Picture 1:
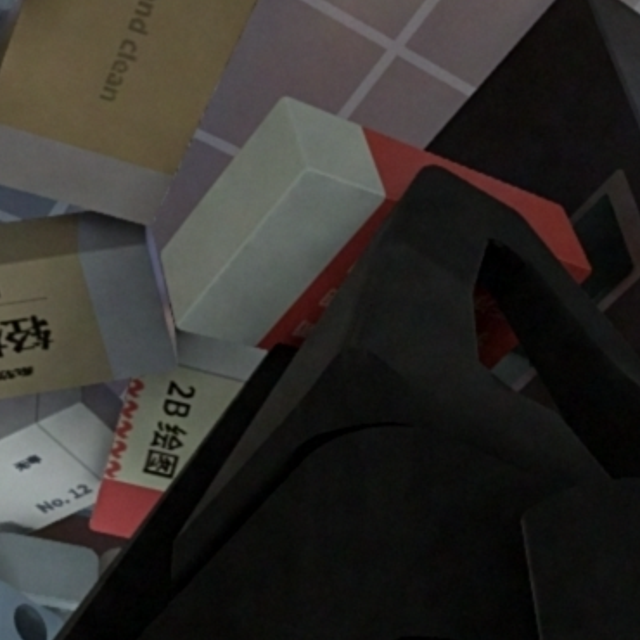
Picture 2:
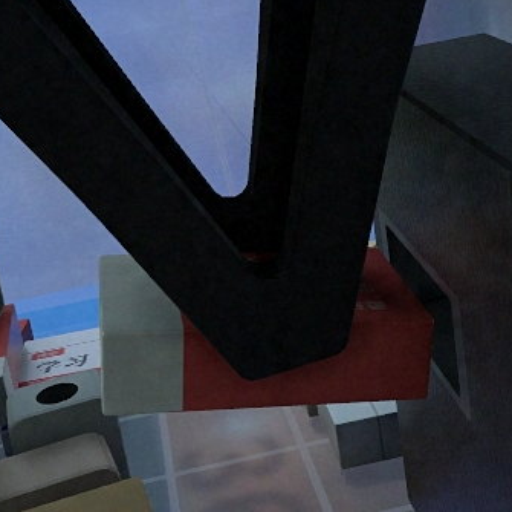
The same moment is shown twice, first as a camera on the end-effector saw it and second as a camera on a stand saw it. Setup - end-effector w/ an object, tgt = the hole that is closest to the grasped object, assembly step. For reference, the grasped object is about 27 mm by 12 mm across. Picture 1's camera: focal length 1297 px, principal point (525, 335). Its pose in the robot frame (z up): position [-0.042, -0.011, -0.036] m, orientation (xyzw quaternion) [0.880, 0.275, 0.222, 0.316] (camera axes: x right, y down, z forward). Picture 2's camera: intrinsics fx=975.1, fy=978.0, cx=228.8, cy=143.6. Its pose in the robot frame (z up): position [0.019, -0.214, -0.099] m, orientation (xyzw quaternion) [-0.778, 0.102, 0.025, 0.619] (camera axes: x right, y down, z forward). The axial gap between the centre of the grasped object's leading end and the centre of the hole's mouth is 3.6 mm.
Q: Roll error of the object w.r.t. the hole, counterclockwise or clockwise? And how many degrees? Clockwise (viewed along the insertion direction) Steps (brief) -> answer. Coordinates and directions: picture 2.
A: Across its leading end, its midline runs from (398, 354) to (404, 279)
Matched to the hole, that would run from (399, 354) to (404, 278)
So it's rolled about 0°
Answer: 0 deg
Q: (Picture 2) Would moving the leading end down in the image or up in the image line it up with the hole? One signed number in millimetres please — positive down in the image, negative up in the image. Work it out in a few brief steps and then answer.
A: Leading end at (401, 316), hole at (419, 303)
Gap along the axis ≈ 3.6 mm
Pushed straight in, it lands at (425, 311)
Its miss has a component of 8.9 px down in the image
Scale that way ≈ 6.89 px/mm
Offset = 8.9 / 6.89 = 1.3 mm
Answer: -1.3
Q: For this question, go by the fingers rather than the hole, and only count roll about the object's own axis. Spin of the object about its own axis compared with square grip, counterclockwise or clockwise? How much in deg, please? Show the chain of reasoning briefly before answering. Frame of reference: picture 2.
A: Across its leading end, its midline runs from (398, 354) to (404, 279)
Square in the fingers, that would run from (399, 354) to (404, 278)
So it's rolled about 2° clockwise
Answer: clockwise, 2 deg
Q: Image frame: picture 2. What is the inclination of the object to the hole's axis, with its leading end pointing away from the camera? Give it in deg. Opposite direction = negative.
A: 5
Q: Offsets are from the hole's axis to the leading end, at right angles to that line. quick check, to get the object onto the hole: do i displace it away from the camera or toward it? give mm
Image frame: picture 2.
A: away from the camera, 2.0 mm
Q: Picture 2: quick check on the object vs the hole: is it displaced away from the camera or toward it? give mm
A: toward the camera, 2.0 mm
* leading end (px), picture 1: (512, 303)
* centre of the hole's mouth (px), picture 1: (544, 302)
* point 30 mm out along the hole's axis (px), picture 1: (359, 213)
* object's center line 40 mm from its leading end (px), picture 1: (257, 223)
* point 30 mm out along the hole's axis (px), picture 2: (223, 345)
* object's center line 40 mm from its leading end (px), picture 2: (128, 328)
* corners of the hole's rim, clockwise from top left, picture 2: (385, 222), (450, 299), (461, 399), (395, 307)
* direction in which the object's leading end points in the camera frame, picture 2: [0.99, -0.01, 0.14]
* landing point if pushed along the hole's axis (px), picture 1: (533, 312)
